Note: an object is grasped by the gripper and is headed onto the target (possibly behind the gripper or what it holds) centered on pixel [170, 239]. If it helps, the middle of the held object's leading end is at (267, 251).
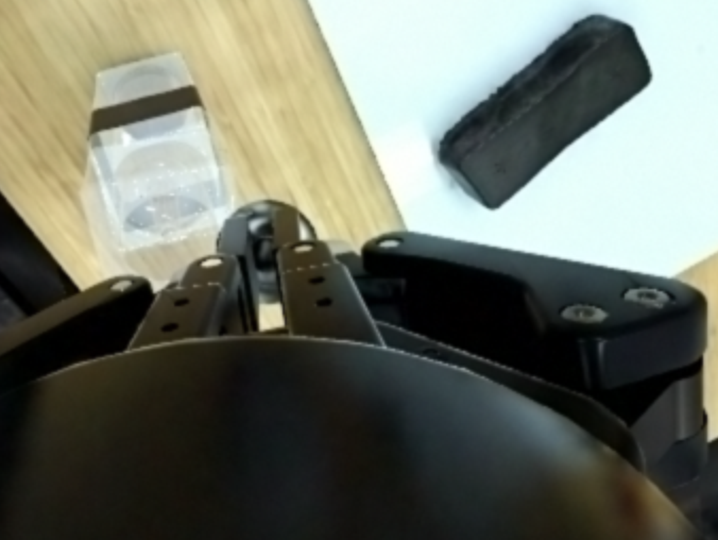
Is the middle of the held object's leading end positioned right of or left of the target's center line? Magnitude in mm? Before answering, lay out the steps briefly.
Leading end at (267, 251), target at (170, 239)
Gap along the axis ≈ 12.9 mm
Pushed straight on, it lands at (258, 231)
Its miss has a component of 87.3 px right
Scale that way ≈ 3.15 px/mm
Offset = 87.3 / 3.15 = 27.7 mm
Answer: 27.7 mm right

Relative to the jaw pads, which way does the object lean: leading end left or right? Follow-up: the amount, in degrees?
0°

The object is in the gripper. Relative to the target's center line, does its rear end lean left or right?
left

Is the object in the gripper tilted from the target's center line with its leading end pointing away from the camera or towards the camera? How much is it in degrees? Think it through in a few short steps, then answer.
Leading end at (267, 251)
10 mm back along its center line: (266, 255)
If it were straight, that would be at (275, 270)
The difference has a component of 14.0 px towards the camera
At about 2.86 px/mm, that's 14.0 / 2.86 = 4.9 mm
Its rear end leans asin(4.9 / 10) = 29° that way, so its leading end points away from the camera
Answer: 29° away

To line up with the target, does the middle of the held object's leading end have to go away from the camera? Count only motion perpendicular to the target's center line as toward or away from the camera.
no

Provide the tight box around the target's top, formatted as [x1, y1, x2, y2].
[76, 159, 249, 314]

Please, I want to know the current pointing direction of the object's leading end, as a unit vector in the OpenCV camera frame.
[0.04, 0.03, 1.00]
